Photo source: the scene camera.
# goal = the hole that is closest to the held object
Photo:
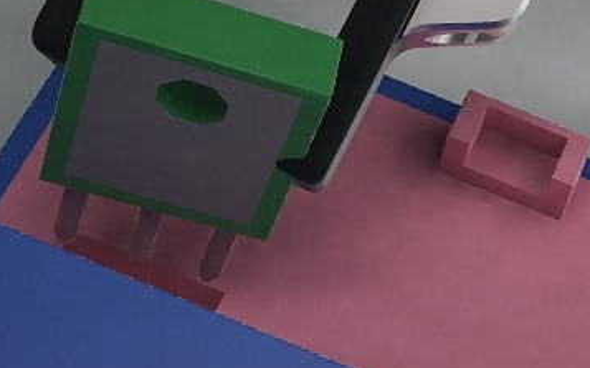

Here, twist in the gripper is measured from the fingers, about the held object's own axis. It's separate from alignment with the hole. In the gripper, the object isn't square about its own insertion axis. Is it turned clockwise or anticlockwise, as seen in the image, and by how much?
anticlockwise, 14°
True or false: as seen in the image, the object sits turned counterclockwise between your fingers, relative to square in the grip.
True
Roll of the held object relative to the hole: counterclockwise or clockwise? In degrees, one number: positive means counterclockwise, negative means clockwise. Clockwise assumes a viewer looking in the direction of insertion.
+13
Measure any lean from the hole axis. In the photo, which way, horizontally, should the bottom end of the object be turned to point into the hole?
Right
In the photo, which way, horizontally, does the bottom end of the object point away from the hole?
Left
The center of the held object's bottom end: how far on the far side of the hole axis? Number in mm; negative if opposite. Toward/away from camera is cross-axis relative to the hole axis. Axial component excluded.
+0.1
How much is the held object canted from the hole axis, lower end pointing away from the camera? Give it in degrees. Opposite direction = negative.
-1
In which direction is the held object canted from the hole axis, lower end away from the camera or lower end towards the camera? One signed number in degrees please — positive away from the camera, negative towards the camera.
-1
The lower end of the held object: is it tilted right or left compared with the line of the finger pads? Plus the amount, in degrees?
left, 1 deg
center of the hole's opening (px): (137, 270)
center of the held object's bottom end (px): (135, 260)
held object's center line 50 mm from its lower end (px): (207, 50)
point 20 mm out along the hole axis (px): (138, 196)
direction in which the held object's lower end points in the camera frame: [-0.36, 0.52, 0.77]
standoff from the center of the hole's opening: 2.8 mm
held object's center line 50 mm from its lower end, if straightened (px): (138, 50)
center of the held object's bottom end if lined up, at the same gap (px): (137, 261)
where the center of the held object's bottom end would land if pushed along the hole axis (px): (135, 269)
